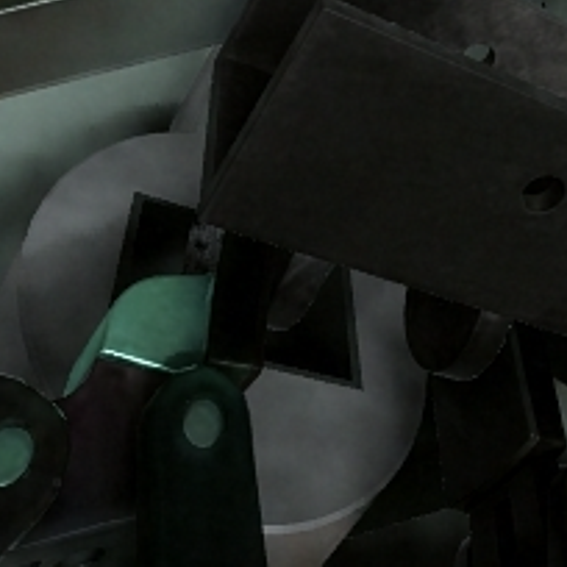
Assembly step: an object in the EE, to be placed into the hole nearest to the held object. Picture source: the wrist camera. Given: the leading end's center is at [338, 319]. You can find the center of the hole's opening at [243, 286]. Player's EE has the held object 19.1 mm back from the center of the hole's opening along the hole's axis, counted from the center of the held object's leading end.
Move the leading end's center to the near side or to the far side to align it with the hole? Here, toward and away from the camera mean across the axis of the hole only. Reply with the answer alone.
far side

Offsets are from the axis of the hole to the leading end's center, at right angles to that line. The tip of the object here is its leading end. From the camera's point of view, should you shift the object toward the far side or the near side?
The far side
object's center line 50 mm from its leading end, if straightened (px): [506, 80]

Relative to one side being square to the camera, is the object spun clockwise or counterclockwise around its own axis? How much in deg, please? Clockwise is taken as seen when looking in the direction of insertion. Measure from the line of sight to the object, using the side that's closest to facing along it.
counterclockwise, 32°
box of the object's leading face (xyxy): [231, 259, 441, 380]
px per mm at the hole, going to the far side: 4.3
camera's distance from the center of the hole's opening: 16.1 cm
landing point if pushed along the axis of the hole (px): [283, 397]
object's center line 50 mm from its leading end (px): [503, 69]

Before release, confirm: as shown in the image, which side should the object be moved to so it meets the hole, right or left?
Left

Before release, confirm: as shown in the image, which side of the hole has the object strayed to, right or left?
Right

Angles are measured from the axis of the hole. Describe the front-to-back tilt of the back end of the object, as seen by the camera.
Leaning away from the camera
